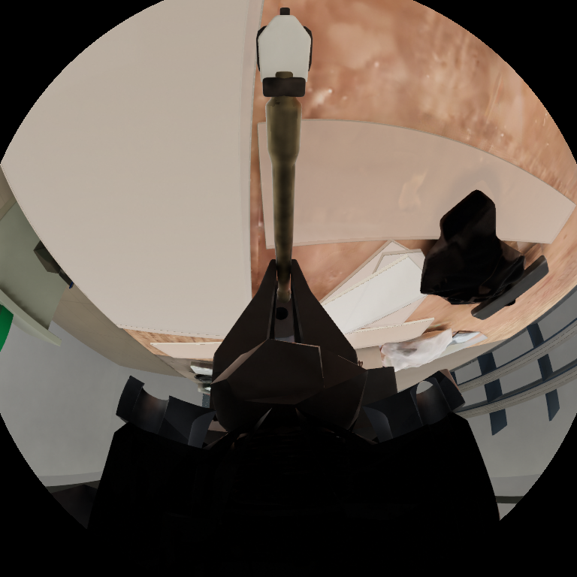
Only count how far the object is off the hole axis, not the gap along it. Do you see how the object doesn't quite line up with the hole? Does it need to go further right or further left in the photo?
It needs to go further left.
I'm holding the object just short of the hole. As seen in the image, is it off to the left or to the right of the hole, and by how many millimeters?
To the right, 2.3 mm
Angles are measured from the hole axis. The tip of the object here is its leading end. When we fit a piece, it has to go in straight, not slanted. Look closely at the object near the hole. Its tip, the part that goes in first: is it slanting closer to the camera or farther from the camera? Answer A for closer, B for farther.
B
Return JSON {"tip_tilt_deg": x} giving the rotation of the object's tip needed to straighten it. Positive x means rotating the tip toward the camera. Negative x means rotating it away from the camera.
{"tip_tilt_deg": 4}
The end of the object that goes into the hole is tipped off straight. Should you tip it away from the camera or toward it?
toward
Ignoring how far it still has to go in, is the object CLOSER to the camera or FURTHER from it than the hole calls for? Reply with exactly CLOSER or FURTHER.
FURTHER
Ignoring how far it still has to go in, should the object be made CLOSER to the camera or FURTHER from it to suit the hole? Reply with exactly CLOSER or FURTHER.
CLOSER
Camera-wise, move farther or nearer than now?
Nearer
